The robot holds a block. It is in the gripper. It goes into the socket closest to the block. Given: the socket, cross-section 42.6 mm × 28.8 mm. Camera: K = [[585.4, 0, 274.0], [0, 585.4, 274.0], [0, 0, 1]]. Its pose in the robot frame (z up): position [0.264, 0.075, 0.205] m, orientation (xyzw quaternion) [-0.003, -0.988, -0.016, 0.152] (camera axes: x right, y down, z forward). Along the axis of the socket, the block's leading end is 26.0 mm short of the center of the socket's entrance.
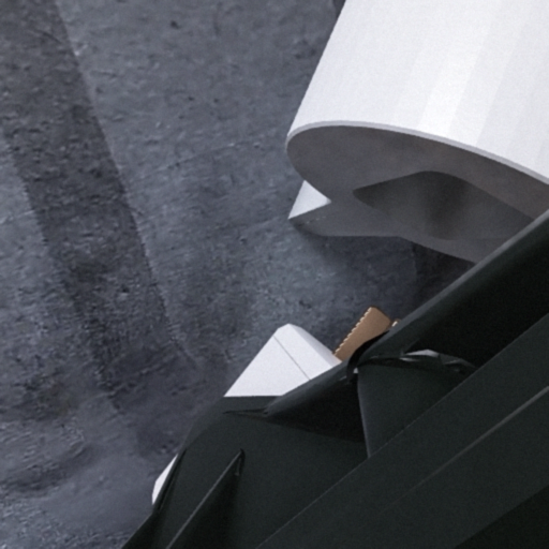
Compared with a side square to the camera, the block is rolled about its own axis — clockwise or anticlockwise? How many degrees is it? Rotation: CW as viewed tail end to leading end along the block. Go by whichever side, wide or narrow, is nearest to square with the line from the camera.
28° clockwise
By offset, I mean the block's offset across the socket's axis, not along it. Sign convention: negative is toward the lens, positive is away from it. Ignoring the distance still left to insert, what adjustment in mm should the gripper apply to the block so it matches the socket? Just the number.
5.7
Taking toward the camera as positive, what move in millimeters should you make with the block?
-5.7 mm
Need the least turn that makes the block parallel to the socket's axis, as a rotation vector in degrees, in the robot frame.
[8, -4, 14]
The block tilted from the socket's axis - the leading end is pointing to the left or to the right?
right
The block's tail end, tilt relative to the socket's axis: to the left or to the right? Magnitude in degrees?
16° left
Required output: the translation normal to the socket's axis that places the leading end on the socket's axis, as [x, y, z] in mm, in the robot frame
[-2.5, 1.1, -5.0]
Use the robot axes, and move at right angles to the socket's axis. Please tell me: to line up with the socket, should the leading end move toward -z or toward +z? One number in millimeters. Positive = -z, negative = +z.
5.0
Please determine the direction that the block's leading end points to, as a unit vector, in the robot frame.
[-0.61, -0.78, 0.15]
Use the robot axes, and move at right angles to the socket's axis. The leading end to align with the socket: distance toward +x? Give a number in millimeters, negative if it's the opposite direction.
-2.5
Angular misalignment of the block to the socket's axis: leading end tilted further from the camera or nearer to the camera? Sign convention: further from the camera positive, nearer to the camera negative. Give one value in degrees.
-1
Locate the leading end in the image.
(395, 318)
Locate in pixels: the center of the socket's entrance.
(438, 210)
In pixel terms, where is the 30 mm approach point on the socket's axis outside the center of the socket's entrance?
(386, 338)
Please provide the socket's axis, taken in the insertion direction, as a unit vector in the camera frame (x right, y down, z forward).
[0.39, -0.92, 0.09]
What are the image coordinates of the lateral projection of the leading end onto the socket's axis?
(393, 321)
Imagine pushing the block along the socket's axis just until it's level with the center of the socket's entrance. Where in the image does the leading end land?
(441, 203)
